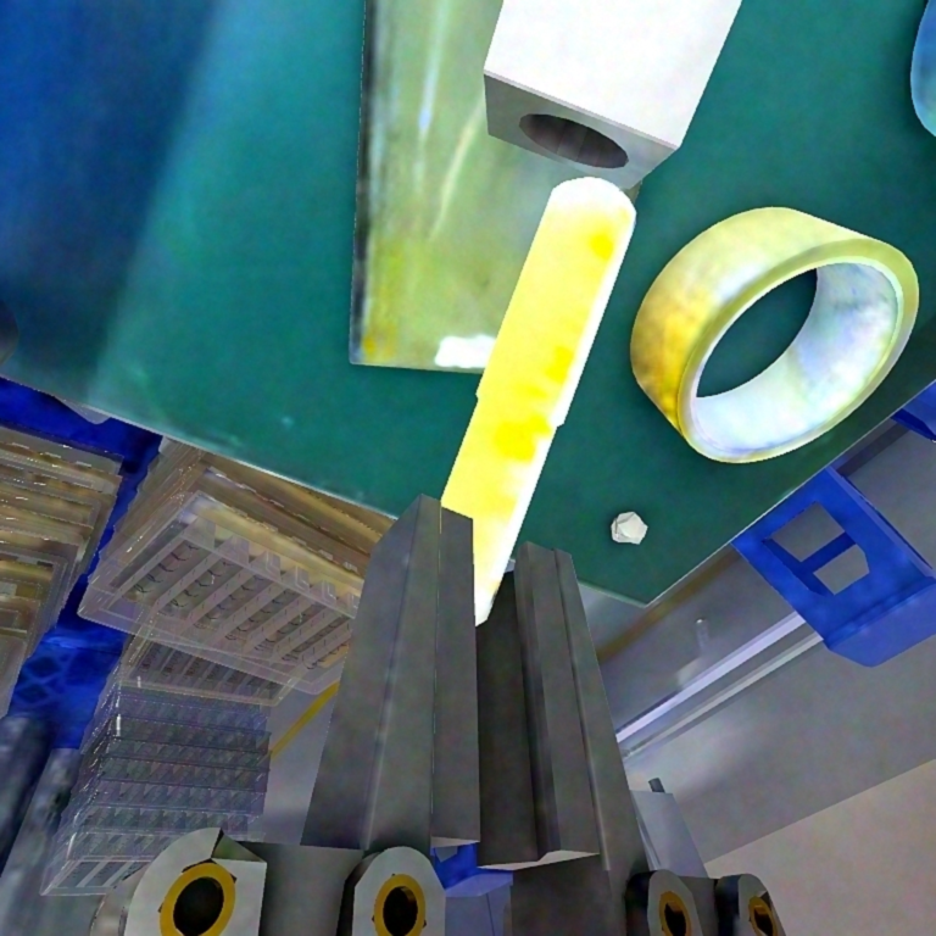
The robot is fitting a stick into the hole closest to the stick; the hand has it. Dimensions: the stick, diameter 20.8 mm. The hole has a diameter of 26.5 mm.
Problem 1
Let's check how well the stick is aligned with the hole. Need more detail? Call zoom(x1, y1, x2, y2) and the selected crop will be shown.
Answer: zoom(330, 50, 910, 630)
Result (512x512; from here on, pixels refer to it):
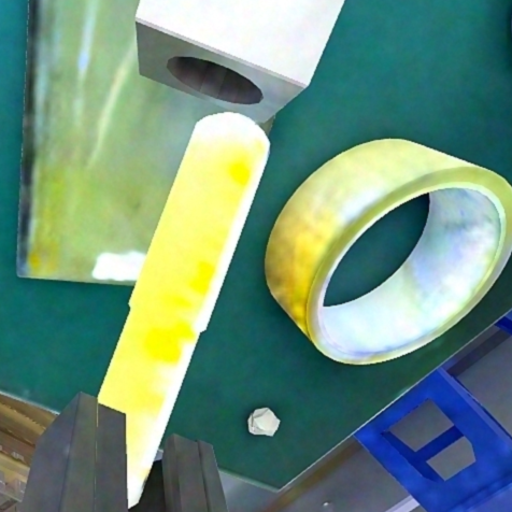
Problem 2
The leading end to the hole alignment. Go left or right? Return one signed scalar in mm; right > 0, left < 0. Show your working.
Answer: Leading end at (234, 131), hole at (214, 82)
Gap along the axis ≈ 9.1 mm
Pushed straight in, it lands at (249, 95)
Its miss has a component of 37.1 px right
Scale that way ≈ 3.84 px/mm
Offset = 37.1 / 3.84 = 9.7 mm
So: -9.7
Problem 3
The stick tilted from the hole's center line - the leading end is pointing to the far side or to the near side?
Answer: far side
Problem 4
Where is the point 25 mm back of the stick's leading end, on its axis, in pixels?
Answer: (203, 217)
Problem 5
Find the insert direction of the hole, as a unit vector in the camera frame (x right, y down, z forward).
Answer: [0.33, -0.89, -0.31]
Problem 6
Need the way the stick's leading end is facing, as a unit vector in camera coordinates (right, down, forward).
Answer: [0.35, -0.94, 0.06]
